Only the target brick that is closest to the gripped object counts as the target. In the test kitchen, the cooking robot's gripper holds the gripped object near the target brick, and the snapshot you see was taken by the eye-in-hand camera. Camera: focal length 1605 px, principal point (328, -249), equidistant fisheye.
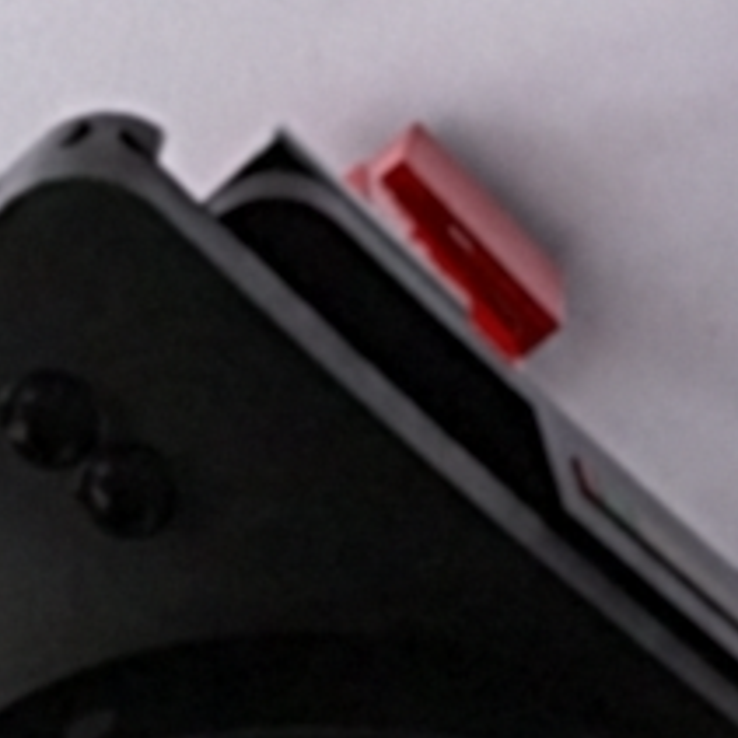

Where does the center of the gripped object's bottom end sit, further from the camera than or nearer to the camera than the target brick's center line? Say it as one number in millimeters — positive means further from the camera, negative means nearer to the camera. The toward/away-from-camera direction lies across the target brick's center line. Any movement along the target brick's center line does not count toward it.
-1.1
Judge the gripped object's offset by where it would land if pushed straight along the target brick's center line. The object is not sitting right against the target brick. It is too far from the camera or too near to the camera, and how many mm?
Too near to the camera, by 1.1 mm.
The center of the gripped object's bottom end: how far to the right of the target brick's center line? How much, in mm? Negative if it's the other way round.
-6.1
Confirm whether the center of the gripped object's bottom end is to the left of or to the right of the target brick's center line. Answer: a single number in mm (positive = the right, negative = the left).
-6.1
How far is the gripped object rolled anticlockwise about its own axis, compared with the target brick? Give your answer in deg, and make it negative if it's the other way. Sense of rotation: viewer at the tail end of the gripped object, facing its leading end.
-6
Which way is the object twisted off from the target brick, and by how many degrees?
Clockwise, 6°
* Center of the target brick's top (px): (393, 322)
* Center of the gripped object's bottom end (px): (341, 323)
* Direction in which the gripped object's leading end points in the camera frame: [-0.02, -0.06, 1.00]
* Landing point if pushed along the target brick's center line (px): (350, 299)
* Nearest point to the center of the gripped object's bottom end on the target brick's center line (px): (385, 347)
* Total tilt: 10 deg
